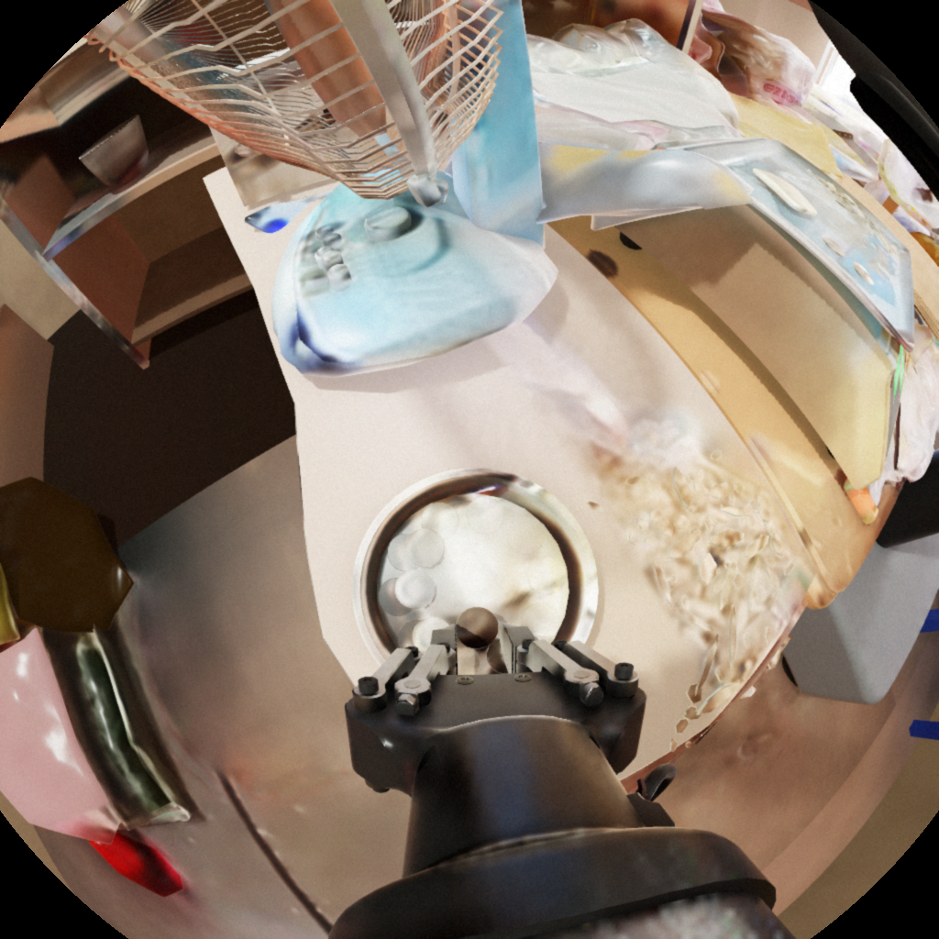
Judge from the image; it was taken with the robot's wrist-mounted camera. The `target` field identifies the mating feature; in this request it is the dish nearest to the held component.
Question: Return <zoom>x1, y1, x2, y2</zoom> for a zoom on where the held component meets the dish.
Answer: <zoom>180, 360, 730, 910</zoom>
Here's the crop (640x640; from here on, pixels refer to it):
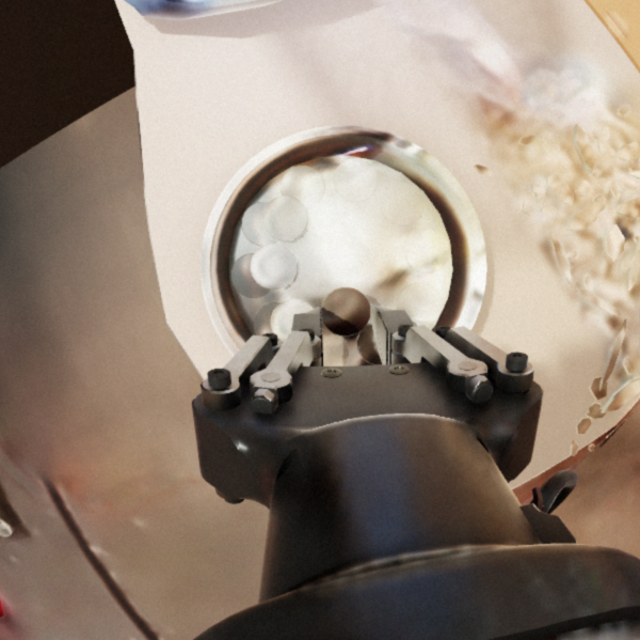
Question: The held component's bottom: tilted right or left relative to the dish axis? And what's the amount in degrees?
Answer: Unclear from this view: somewhere between 22 degrees left and 40 degrees right. A closer look or another angle would help.
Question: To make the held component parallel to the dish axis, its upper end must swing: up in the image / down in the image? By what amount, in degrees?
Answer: Unclear from this view: probably between 51 degrees up and 12 degrees down. I'd look again from closer, or from another side.
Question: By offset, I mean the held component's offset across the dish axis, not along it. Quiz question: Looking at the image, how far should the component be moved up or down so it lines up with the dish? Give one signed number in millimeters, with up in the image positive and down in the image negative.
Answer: +23.5 mm
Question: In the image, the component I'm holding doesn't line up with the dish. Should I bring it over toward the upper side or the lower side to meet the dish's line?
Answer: upper
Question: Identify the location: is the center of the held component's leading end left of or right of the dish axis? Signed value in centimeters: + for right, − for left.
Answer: 0.08
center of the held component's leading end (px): [345, 311]
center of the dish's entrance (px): [343, 265]
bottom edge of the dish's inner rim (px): [343, 398]
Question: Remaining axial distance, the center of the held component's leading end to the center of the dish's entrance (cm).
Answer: Can't tell exactly when looking along the axis: about 0.00 to 0.80 cm. A look from the side would settle it.
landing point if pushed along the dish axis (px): [345, 311]
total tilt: 9 degrees
